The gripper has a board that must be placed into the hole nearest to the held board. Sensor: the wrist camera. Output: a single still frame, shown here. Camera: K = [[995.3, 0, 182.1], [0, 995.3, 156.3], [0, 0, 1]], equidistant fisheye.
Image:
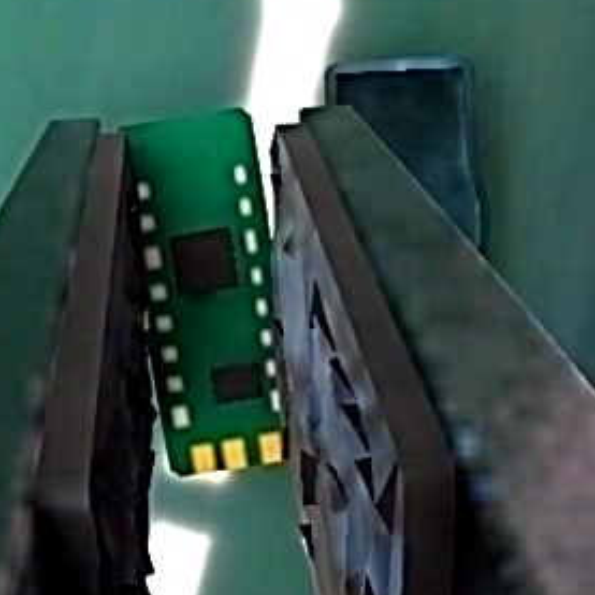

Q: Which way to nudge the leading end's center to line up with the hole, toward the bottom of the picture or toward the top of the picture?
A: Up
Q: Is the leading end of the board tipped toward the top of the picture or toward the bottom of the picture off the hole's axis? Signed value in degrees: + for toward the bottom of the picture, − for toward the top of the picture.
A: 3
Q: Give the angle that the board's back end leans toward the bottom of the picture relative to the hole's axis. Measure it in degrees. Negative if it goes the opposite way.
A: -3
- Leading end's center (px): [209, 295]
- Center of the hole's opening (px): [406, 225]
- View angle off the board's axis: 10°
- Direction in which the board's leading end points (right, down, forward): [0.00, -0.03, 1.00]
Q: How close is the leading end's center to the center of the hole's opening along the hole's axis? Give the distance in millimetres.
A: Can't tell exactly when looking along the axis: roughly 19 to 30 mm. A side view would help.
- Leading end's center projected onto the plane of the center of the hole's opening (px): [260, 244]
